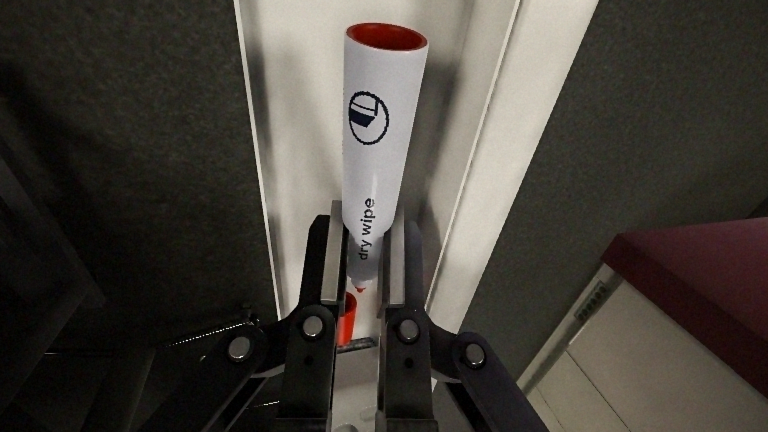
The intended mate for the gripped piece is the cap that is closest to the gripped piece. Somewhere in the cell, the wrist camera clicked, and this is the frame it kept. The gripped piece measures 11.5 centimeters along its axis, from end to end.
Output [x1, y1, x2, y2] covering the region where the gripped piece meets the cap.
[310, 240, 420, 350]
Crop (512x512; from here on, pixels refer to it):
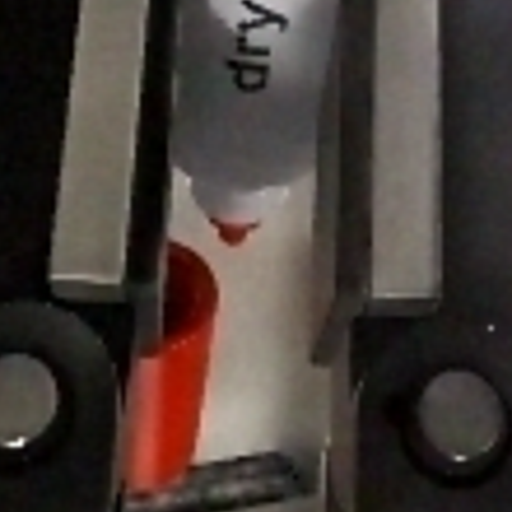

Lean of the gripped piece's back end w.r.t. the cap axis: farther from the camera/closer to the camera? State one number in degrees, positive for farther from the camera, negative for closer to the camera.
-12

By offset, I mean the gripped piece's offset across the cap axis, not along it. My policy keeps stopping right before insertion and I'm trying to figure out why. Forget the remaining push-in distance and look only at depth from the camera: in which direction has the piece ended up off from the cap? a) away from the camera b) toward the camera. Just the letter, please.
a

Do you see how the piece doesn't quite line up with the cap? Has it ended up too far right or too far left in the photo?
It's ended up too far right.

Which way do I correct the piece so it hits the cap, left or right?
left

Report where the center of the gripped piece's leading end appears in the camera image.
(232, 242)

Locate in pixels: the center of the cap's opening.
(145, 290)

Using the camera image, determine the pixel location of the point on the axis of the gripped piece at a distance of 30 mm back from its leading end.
(249, 82)

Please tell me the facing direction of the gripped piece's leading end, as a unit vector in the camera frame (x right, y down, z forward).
[-0.11, 0.67, 0.73]

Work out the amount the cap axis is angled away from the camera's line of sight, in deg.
39 deg

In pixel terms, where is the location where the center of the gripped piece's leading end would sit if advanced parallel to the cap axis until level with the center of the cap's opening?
(228, 285)

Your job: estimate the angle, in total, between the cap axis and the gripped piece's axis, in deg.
12 deg
